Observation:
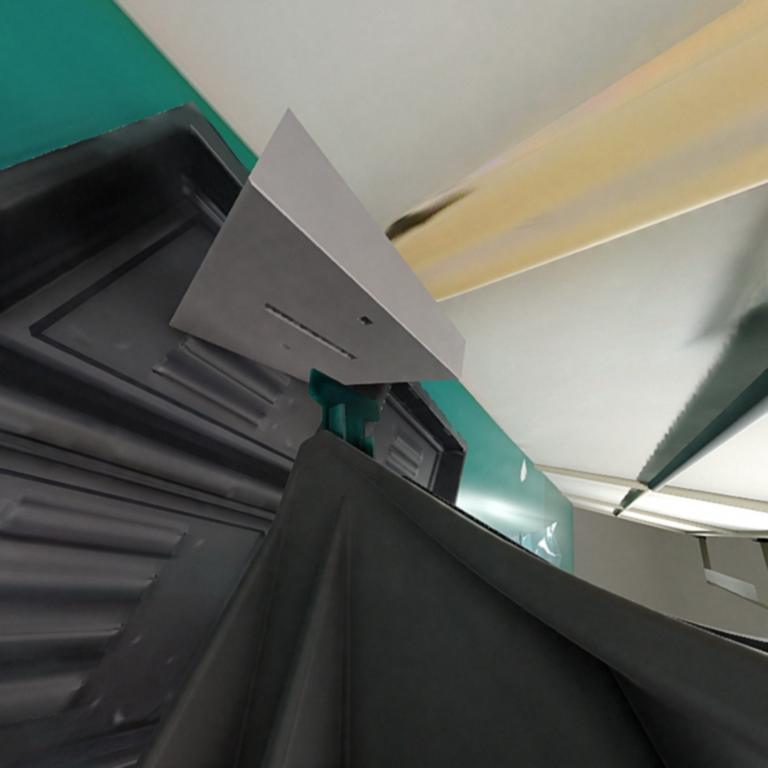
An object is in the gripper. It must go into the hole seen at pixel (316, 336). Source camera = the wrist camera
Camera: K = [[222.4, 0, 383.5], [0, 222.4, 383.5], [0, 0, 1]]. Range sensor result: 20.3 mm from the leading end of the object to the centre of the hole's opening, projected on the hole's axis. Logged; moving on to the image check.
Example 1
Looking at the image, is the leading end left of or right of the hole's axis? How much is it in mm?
Right, 22.8 mm
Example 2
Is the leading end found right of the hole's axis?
Yes
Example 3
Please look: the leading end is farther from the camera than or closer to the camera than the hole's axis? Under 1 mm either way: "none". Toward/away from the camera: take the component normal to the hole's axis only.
Farther
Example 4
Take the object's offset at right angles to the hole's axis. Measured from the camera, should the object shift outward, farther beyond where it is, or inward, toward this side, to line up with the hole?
Inward
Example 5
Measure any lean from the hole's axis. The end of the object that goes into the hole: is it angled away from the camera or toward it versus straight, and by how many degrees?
Away from the camera, 18°
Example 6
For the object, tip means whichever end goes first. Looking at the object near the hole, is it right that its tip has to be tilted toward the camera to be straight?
Yes
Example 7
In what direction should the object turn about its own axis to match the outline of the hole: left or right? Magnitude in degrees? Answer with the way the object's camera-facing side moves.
Left, 4 degrees
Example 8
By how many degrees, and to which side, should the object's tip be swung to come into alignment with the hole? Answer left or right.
13 degrees, right
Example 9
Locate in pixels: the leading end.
(348, 387)
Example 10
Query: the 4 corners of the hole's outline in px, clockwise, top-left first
(260, 307), (267, 302), (358, 358), (350, 359)
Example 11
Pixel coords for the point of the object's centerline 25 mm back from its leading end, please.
(350, 434)
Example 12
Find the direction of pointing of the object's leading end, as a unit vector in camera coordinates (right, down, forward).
[-0.10, -0.86, 0.49]
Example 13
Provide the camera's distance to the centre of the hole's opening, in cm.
12.1 cm
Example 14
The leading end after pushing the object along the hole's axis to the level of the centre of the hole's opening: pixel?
(358, 352)
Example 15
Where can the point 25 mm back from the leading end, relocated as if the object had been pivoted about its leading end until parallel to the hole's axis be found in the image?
(335, 435)
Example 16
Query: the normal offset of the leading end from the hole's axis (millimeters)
22.9 mm
